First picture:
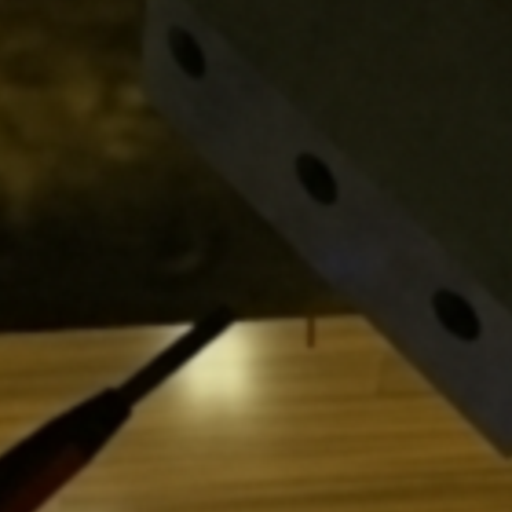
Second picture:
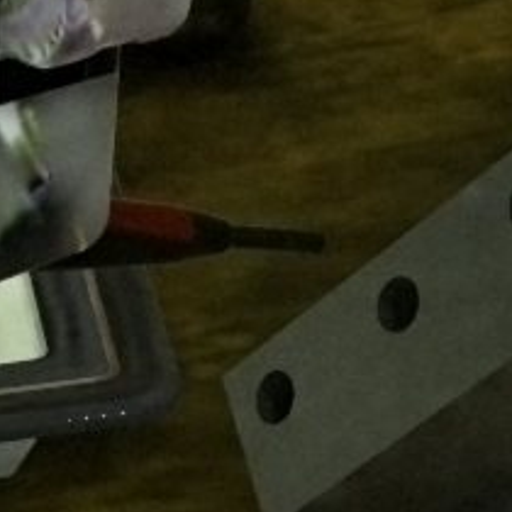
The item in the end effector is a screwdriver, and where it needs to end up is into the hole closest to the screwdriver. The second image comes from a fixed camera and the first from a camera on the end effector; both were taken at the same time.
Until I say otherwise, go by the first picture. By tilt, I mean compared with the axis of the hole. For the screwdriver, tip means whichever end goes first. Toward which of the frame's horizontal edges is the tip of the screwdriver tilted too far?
Toward the top edge
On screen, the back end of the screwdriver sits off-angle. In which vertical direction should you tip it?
Up
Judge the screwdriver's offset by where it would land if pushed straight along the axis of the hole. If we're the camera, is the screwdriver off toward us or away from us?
toward us
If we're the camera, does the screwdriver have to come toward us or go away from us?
away from us
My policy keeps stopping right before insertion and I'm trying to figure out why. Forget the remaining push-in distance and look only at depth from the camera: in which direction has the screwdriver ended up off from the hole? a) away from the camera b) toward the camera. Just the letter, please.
b
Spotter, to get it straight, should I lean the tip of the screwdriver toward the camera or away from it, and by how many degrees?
Away from the camera, 7°
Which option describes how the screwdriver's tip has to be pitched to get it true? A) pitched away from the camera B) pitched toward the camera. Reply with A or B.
A
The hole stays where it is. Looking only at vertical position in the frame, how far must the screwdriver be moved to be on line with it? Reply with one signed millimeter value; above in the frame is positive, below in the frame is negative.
+6.1 mm
